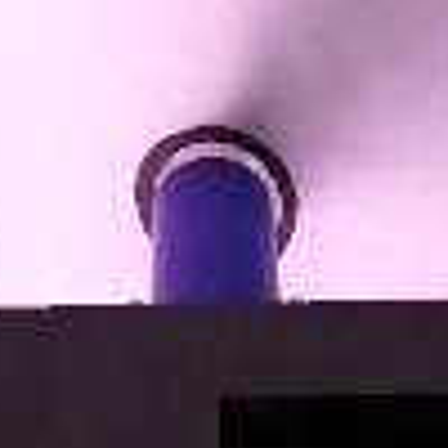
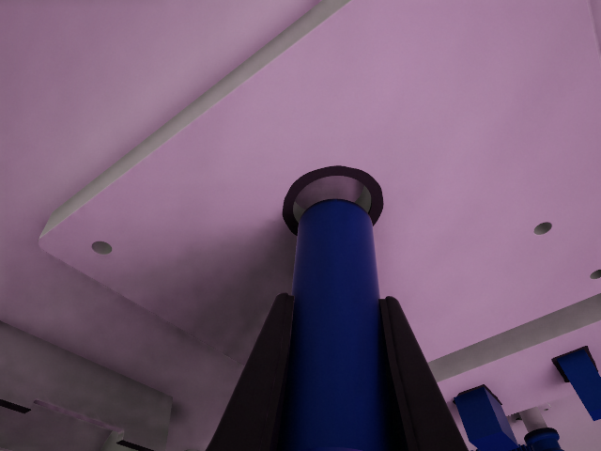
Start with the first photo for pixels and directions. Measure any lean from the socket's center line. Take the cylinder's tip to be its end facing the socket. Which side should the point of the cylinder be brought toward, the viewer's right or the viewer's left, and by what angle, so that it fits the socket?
The viewer's right, 9°

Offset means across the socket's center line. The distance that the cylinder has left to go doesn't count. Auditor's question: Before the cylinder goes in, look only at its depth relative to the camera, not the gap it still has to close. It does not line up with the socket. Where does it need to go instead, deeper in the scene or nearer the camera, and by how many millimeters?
Deeper in the scene, 2 mm

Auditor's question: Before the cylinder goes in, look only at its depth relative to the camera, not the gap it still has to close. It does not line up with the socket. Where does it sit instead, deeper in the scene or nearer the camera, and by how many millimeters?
Nearer the camera, 2 mm

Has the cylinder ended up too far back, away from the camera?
No
